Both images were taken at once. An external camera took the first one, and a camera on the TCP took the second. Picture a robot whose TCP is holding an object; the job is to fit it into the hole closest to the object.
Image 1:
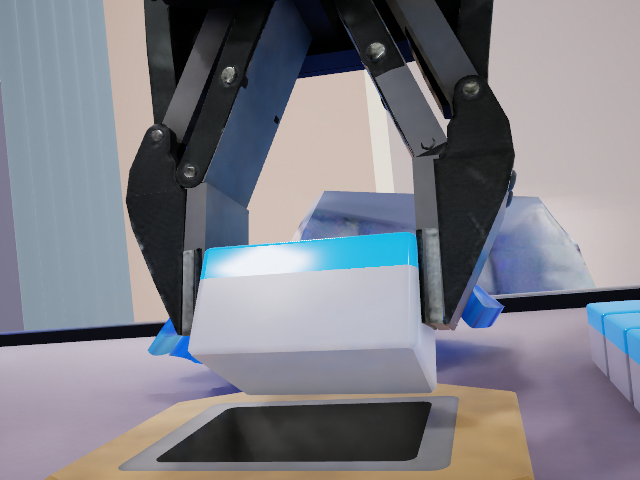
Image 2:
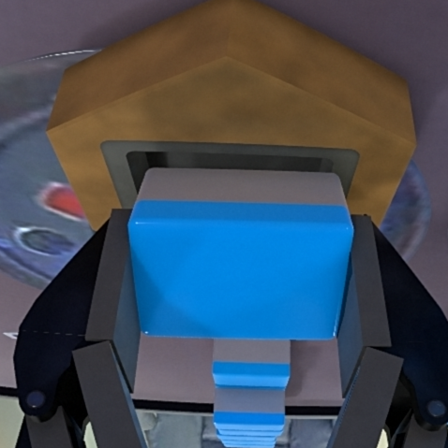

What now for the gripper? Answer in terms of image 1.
Swing the object's tail end 10 degrees left and 28 degrees towards the camera, pivoting on its leading end. Shift the object 4.3 mm left. Then slide it straight in.
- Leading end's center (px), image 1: (317, 375)
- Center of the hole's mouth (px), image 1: (304, 429)
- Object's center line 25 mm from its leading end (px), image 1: (324, 277)
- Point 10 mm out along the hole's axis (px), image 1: (300, 385)
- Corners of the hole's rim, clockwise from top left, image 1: (150, 462), (229, 407), (432, 401), (415, 461)
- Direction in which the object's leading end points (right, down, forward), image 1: [-0.06, 0.88, -0.48]
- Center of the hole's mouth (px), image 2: (229, 193)
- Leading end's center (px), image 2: (241, 226)
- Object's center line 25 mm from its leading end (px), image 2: (239, 282)
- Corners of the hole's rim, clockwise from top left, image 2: (124, 150), (334, 158), (316, 229), (146, 222)
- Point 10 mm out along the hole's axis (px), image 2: (227, 224)
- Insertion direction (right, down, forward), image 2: [0.01, -0.89, 0.45]
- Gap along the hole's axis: 11.8 mm
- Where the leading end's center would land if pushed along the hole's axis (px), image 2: (243, 190)
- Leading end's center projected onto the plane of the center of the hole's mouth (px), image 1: (323, 425)
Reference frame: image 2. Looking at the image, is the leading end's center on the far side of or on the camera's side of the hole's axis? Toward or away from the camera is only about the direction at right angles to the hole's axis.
Camera's side
